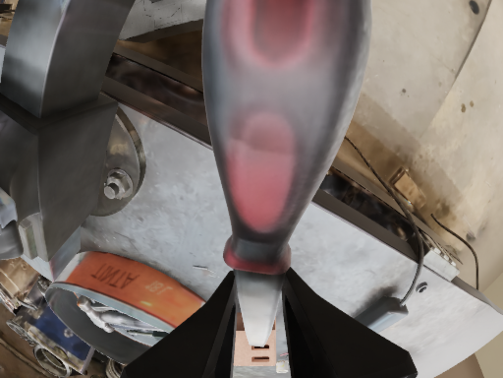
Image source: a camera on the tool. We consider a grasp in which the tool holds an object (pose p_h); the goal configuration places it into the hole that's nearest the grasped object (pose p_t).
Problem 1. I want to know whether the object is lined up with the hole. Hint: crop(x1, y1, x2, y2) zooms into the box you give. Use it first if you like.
crop(220, 278, 320, 378)
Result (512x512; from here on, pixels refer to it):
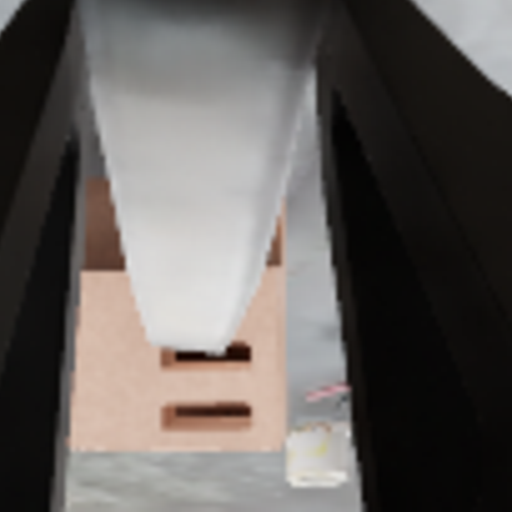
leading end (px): (187, 342)
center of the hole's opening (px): (206, 356)
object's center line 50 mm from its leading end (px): (191, 298)
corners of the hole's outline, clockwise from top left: (161, 343), (250, 342), (251, 369), (161, 370)
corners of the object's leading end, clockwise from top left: (152, 330), (225, 338), (223, 354), (149, 345)
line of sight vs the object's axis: 10°
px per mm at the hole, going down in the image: 3.9
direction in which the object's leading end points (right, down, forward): [0.01, 0.75, 0.66]
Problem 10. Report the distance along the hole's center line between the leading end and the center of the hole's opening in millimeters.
Can't tell exactly when looking along the axis: probably 5 to 36 mm. A side view would help.
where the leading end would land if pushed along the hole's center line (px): (195, 338)
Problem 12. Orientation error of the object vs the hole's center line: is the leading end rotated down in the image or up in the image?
down
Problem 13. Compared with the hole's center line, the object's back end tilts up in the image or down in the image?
up
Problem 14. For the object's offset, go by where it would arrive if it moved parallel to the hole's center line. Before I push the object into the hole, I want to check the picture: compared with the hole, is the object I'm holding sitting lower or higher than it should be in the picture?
higher
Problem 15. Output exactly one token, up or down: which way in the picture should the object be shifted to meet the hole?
down
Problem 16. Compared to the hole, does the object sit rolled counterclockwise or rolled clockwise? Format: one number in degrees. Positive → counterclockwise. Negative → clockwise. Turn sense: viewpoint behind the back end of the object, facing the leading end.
-7
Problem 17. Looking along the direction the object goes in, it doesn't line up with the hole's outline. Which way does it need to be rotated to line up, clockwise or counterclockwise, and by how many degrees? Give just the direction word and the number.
counterclockwise 7
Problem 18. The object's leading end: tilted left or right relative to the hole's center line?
left
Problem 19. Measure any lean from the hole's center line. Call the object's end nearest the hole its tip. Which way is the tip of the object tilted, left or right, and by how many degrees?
Left, 7 degrees
